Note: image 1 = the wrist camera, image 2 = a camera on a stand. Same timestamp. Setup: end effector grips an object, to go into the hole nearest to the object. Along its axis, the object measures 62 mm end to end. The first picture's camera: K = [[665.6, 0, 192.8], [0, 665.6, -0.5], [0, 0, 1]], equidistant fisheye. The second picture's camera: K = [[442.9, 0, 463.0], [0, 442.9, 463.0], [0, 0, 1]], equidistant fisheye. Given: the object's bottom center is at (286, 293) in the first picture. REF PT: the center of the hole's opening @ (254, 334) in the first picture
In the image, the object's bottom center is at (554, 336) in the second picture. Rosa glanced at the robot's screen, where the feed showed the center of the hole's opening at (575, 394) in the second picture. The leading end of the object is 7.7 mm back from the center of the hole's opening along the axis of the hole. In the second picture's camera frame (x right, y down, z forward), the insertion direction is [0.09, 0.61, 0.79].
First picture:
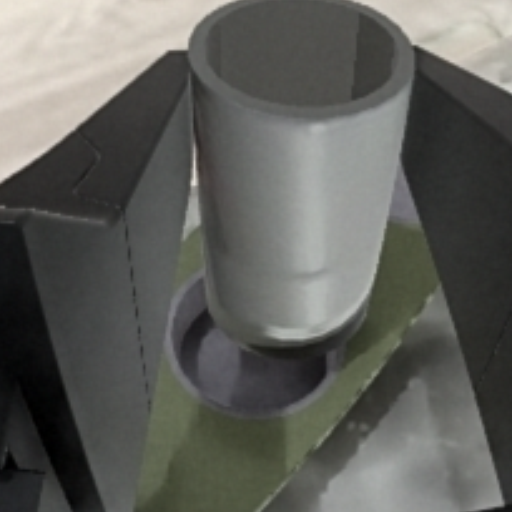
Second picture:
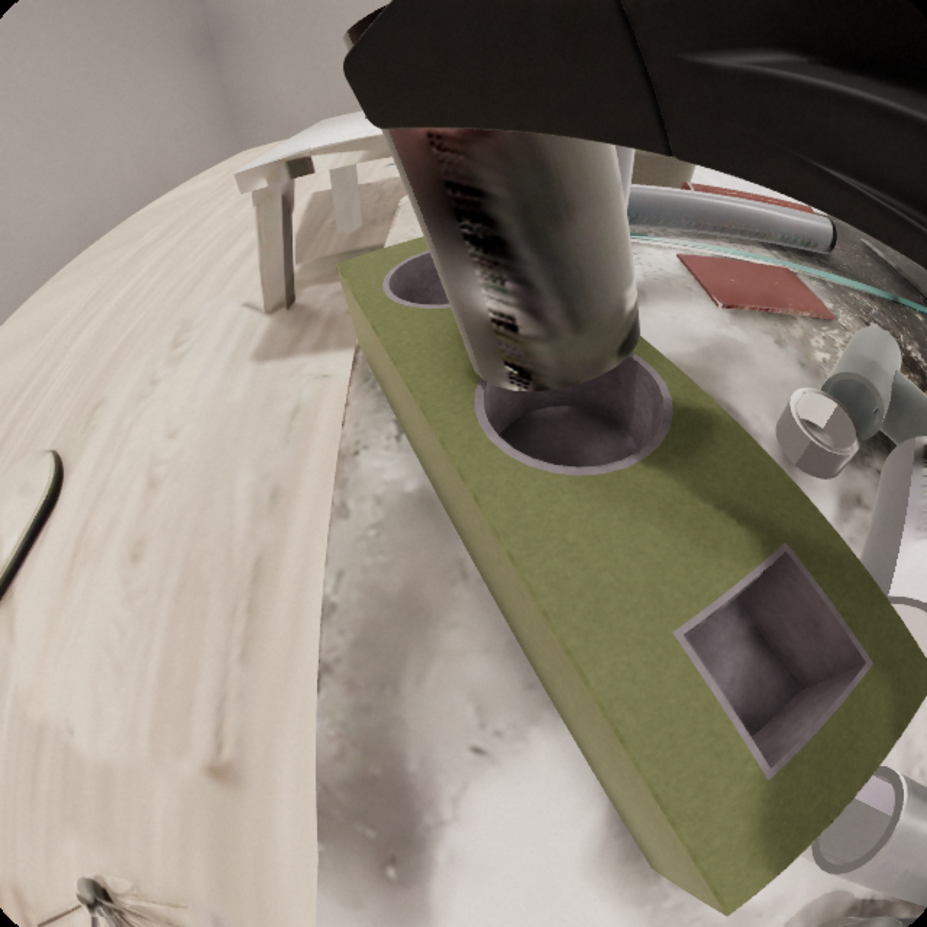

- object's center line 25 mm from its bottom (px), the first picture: (292, 215)
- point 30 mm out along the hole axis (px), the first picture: (257, 281)
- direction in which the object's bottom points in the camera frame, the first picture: [0.06, 0.87, 0.49]
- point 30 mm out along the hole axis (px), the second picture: (589, 252)
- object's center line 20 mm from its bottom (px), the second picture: (532, 242)
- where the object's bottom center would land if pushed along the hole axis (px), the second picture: (552, 366)
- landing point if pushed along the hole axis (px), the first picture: (284, 305)
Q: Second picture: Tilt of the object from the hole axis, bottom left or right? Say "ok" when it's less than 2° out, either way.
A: right
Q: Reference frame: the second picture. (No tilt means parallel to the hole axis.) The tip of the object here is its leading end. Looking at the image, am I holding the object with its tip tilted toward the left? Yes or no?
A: No
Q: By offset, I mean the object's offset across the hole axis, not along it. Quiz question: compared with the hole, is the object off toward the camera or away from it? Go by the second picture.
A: Away from it
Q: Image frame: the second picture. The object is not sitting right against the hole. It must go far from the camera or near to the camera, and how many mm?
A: Near to the camera, by 8 mm.
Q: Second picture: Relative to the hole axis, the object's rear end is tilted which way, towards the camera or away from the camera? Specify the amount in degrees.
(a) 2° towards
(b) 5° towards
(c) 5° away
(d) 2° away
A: d
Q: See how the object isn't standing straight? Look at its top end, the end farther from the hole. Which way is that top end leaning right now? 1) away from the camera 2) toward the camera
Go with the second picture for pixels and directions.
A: 1
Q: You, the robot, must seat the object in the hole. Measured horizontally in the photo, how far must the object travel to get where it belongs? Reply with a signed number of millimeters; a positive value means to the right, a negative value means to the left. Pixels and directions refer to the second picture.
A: +5 mm
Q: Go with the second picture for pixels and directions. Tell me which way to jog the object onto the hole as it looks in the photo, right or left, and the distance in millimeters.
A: Right, 5 millimeters
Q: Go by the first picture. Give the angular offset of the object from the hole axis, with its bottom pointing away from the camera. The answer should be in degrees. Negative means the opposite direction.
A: -13
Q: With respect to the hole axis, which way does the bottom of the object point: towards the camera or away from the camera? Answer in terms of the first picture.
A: towards
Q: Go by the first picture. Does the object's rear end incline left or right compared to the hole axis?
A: left
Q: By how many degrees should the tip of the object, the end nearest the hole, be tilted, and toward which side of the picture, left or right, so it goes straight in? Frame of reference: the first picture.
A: 2° to the left
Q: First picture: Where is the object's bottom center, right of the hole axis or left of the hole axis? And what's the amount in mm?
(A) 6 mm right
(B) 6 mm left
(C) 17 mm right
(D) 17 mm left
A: A
